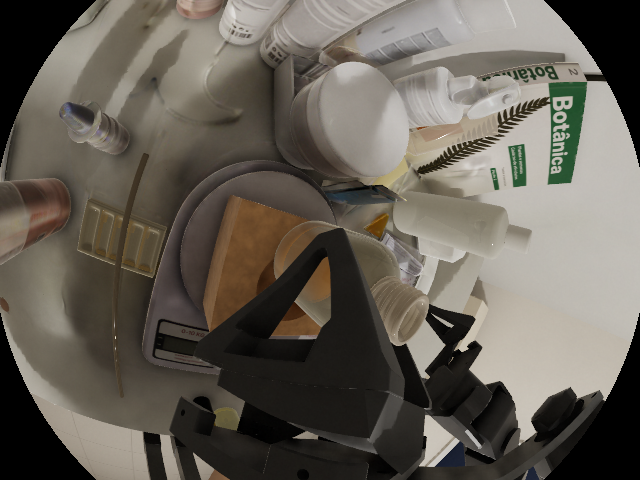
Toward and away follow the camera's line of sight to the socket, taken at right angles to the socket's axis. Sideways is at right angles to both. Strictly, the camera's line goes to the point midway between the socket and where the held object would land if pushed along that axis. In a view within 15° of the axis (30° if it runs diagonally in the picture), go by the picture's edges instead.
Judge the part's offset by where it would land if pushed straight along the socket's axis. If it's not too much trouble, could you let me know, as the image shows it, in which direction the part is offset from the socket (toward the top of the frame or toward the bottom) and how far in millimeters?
Toward the top of the frame, 21.8 mm
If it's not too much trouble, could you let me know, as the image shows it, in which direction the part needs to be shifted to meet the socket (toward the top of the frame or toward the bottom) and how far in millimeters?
Toward the bottom of the frame, 21.8 mm
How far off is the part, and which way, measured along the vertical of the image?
21.8 mm toward the top
